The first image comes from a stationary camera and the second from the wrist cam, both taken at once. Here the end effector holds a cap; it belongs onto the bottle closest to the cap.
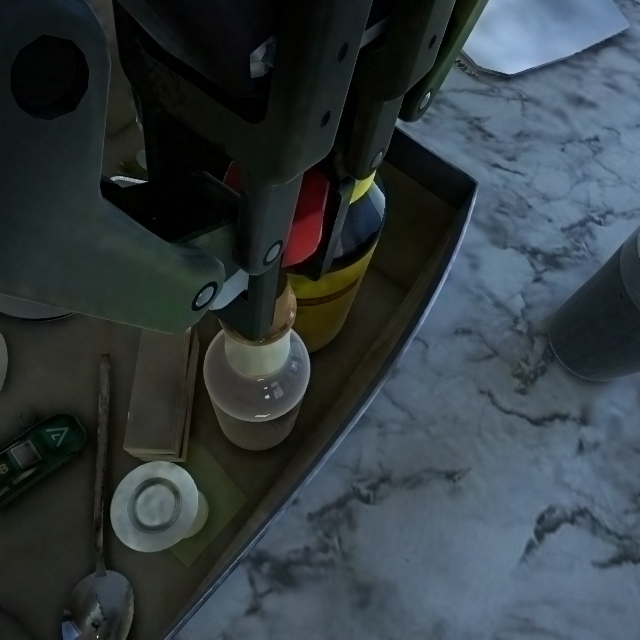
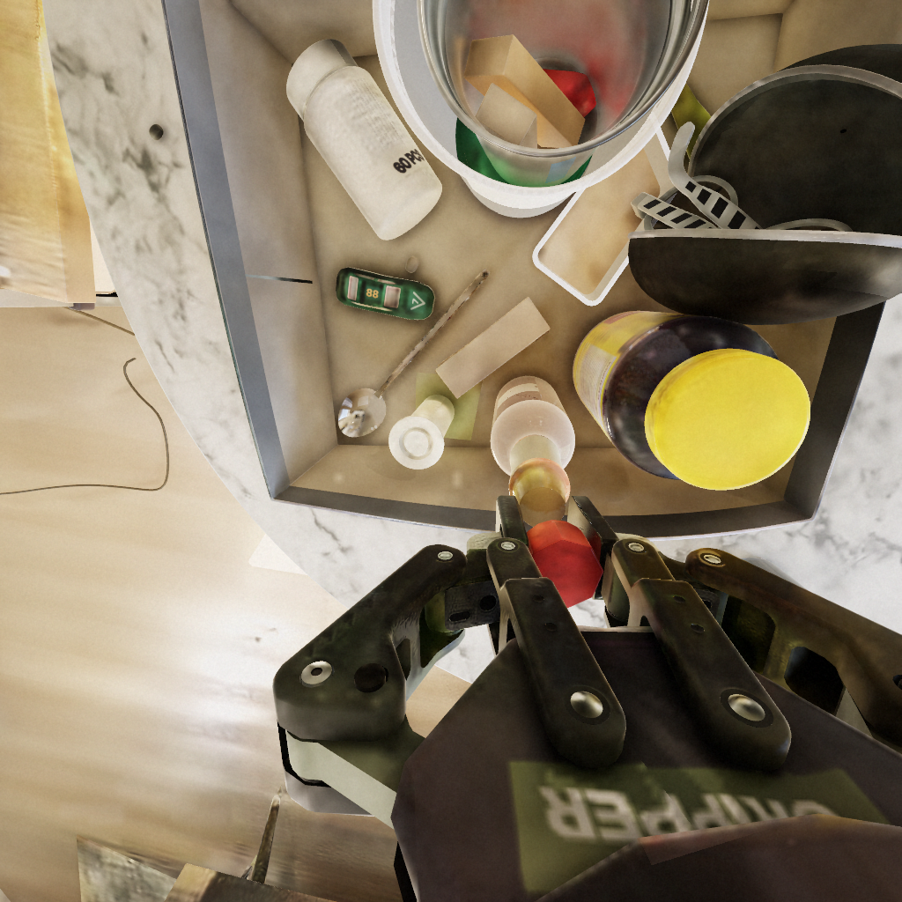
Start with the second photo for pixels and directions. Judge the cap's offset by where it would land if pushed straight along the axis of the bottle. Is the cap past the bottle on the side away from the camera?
Yes

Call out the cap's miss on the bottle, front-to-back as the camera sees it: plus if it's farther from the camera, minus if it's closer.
+4 mm

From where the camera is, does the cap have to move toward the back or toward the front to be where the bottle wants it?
front

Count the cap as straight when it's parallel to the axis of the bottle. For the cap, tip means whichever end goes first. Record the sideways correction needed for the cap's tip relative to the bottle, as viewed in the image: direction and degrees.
Right, 8°

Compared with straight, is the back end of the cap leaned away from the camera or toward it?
Toward the camera

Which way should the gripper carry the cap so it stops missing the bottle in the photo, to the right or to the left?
It should carry it to the left.

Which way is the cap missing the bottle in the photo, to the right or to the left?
It's missing it to the right.
